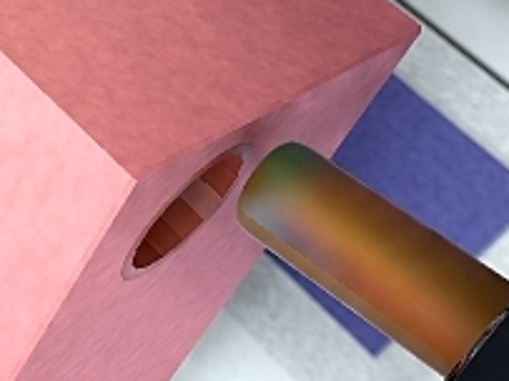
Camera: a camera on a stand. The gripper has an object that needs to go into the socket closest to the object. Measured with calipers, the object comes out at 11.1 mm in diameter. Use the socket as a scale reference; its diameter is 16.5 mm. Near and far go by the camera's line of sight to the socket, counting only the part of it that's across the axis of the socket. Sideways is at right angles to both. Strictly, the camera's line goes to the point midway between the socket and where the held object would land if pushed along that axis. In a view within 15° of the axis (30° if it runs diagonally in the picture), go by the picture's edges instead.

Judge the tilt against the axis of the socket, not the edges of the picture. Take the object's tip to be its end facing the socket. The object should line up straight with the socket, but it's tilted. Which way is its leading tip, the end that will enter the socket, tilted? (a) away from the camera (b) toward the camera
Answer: a
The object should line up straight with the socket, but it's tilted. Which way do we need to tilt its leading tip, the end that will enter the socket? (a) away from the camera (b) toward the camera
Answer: b
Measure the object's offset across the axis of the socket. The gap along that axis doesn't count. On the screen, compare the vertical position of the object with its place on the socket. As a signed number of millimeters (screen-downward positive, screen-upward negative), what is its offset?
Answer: -7.9 mm
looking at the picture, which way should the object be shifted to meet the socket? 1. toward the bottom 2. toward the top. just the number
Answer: 1
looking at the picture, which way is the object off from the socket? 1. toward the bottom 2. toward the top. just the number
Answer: 2
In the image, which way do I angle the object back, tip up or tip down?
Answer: Tip up
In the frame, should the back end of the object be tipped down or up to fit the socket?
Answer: down
